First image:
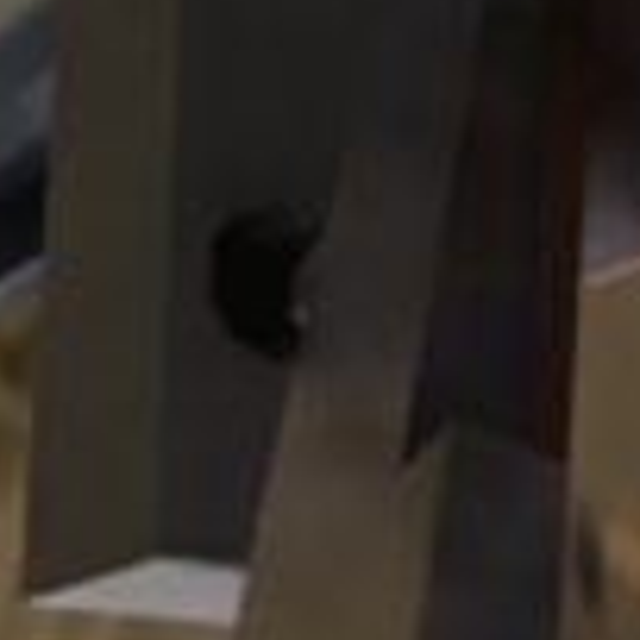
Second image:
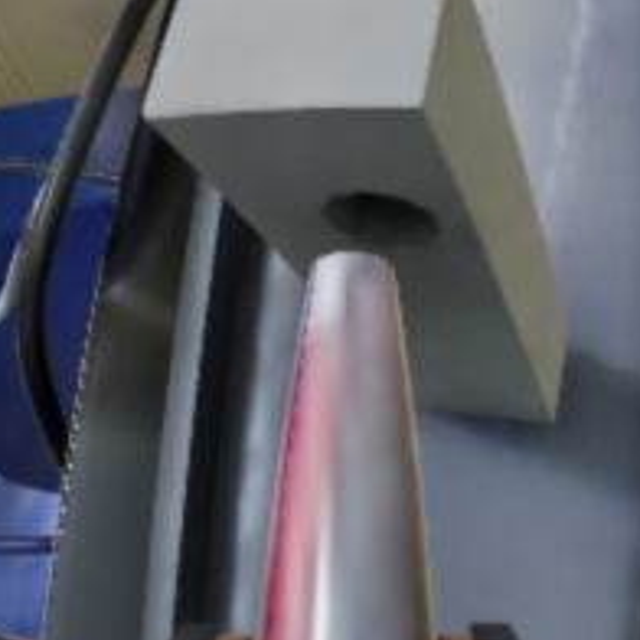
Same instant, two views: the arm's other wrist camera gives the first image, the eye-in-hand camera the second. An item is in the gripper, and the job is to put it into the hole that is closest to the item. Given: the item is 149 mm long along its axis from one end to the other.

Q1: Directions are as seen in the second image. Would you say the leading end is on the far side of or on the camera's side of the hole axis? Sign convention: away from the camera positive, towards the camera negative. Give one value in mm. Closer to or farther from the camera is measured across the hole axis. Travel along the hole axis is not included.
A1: -3
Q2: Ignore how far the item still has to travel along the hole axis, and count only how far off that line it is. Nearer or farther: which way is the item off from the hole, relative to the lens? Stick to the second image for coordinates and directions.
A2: Nearer
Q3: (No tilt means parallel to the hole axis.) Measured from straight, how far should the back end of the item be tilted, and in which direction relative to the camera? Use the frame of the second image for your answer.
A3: 3°, away from the camera
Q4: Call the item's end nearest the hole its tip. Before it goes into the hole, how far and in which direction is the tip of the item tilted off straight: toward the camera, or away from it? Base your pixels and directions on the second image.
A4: 3° away from the camera
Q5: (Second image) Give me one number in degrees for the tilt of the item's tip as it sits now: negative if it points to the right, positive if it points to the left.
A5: +9°
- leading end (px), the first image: (339, 300)
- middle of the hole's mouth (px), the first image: (278, 279)
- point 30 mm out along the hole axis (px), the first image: (534, 173)
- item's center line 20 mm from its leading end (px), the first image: (469, 221)
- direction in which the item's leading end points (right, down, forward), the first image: [-0.55, 0.36, 0.75]
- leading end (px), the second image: (352, 269)
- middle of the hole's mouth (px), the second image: (380, 220)
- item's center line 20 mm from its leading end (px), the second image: (349, 471)
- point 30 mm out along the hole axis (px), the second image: (324, 509)
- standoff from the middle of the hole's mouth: 7 mm
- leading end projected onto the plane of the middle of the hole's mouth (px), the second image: (365, 206)
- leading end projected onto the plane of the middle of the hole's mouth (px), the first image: (285, 322)
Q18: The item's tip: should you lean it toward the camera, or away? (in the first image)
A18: toward
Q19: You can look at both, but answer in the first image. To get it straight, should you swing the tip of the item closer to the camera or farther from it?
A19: closer
